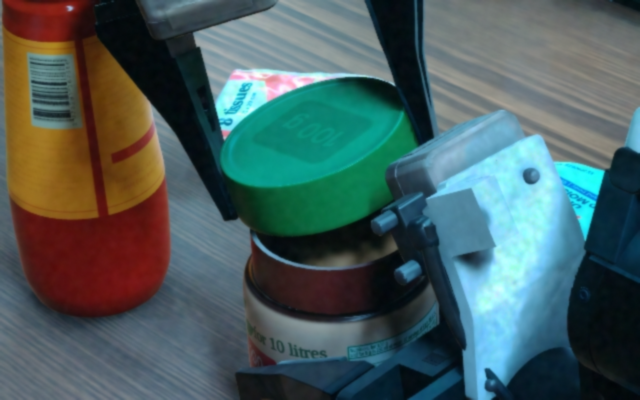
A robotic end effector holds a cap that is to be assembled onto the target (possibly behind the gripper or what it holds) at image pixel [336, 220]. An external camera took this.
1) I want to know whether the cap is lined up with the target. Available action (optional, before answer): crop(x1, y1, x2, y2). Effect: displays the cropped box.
crop(160, 0, 510, 350)
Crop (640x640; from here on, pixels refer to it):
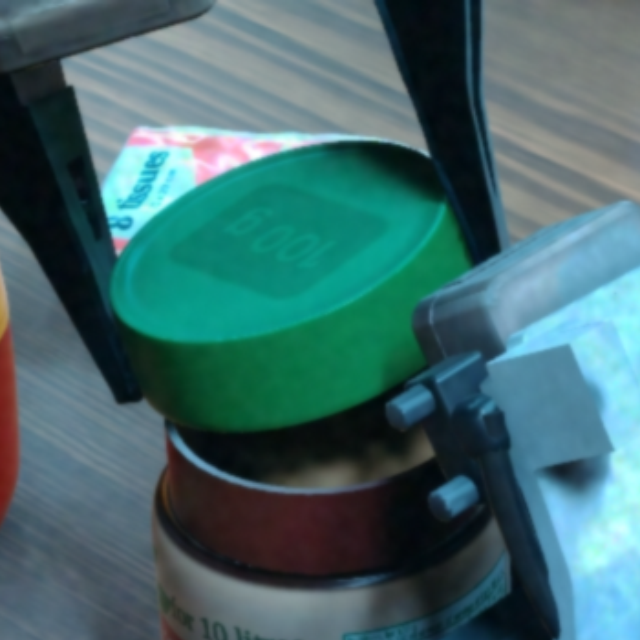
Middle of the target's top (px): (322, 402)
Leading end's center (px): (310, 325)
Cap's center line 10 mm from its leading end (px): (293, 281)
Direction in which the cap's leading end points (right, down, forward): [0.31, 0.81, 0.50]
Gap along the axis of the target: 10.0 mm
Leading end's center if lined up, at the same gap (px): (319, 357)
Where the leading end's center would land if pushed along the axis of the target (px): (312, 370)
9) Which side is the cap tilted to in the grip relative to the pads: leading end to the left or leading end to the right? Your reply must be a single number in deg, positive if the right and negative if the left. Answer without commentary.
0
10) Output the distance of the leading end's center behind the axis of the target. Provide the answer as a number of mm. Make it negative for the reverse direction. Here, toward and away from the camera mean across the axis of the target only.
11.5
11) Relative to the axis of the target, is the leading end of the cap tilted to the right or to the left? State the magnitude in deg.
Right, 15°
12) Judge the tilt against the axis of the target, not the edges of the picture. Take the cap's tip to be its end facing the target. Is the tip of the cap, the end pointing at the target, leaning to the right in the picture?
Yes
